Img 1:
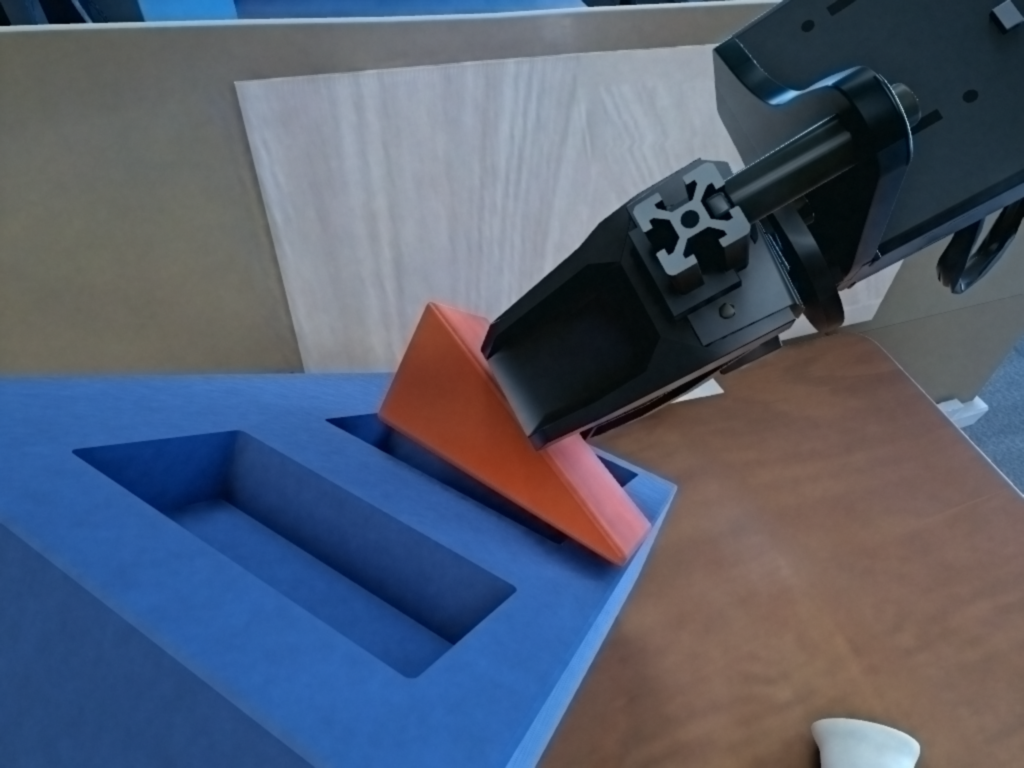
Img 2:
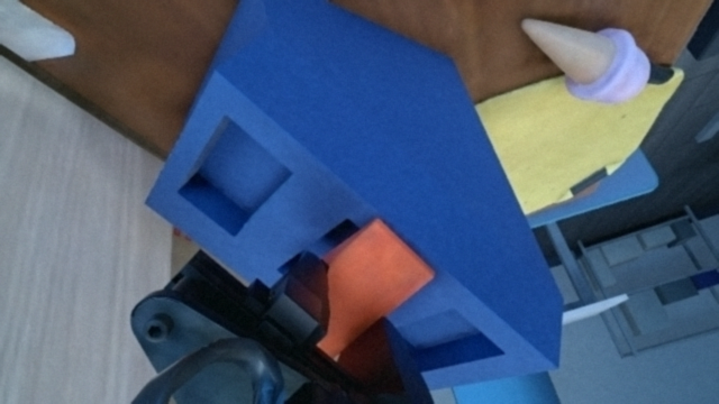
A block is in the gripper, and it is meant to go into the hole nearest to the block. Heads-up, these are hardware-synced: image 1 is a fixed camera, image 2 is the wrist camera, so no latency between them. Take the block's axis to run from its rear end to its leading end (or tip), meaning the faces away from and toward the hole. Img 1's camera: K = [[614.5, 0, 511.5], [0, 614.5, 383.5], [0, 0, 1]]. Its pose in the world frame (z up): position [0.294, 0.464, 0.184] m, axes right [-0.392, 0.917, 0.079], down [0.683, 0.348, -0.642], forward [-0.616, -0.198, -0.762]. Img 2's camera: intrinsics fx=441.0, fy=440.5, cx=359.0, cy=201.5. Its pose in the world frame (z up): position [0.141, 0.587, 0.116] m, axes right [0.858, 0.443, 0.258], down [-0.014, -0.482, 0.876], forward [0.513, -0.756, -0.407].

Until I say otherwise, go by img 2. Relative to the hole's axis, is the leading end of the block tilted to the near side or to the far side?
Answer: far side
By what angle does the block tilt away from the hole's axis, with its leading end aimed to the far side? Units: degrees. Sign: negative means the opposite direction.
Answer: 5
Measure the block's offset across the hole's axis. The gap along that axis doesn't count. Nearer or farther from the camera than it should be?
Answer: nearer
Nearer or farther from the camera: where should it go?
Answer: farther
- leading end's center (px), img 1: [515, 479]
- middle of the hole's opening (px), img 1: [466, 466]
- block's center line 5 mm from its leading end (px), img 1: [525, 458]
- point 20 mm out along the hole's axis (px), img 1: [496, 385]
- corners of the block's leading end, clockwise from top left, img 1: [373, 417], [438, 413], [646, 535], [623, 572]
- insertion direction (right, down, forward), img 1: [-0.35, 0.92, 0.16]
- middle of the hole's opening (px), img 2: [336, 270]
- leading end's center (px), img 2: [358, 274]
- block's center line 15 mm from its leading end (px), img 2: [343, 303]
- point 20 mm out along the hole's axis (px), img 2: [314, 309]
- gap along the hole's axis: 4.1 mm
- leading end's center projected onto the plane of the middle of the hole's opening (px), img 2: [362, 266]
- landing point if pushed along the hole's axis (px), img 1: [508, 496]
